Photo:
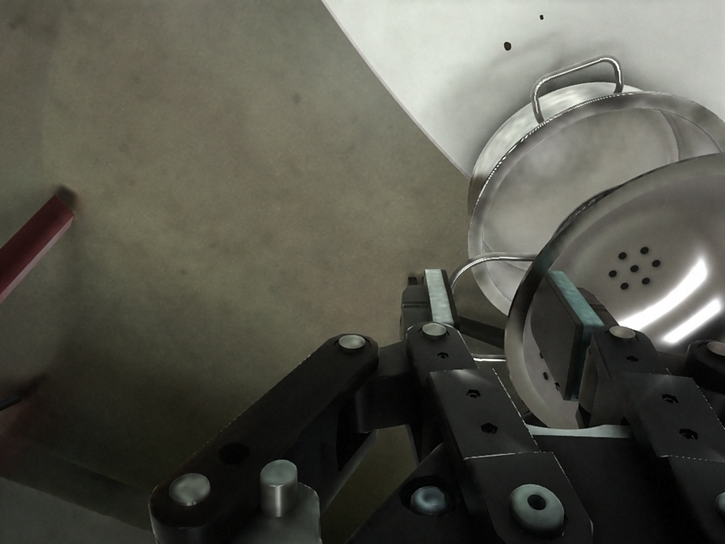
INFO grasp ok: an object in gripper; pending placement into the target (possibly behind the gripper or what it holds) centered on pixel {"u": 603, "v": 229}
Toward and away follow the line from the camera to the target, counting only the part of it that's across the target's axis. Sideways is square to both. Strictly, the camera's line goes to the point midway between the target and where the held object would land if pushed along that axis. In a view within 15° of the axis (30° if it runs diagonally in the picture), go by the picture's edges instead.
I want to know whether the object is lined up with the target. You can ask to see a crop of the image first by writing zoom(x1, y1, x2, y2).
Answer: zoom(295, 0, 725, 430)
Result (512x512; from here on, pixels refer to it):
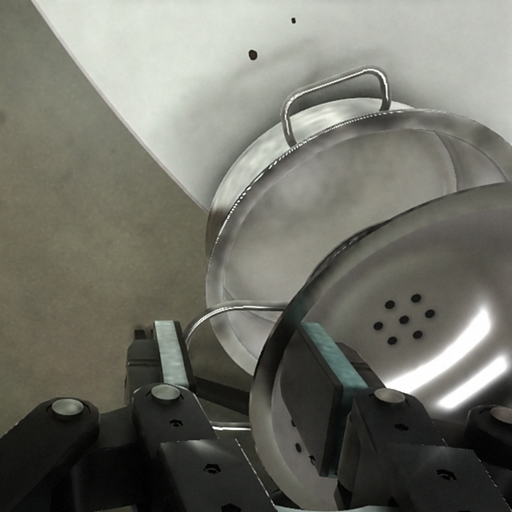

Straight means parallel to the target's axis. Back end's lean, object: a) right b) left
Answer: a

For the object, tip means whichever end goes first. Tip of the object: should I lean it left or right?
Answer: Right.

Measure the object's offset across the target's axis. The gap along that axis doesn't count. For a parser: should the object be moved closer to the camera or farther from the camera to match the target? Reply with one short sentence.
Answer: It should be moved closer to the camera.

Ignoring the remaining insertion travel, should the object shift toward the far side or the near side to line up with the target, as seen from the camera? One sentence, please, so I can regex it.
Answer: It should shift toward the near side.

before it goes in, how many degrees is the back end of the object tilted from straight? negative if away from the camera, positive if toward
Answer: +3.7°

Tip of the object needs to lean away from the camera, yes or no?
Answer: No

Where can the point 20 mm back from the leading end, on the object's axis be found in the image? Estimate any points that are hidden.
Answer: [425, 343]

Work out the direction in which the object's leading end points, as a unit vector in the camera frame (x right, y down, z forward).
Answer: [0.00, -0.49, 0.87]

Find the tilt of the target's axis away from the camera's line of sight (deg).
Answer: 37.6°

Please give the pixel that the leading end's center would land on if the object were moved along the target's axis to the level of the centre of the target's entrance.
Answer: [369, 277]

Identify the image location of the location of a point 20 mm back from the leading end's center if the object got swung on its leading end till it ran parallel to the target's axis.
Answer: [425, 348]
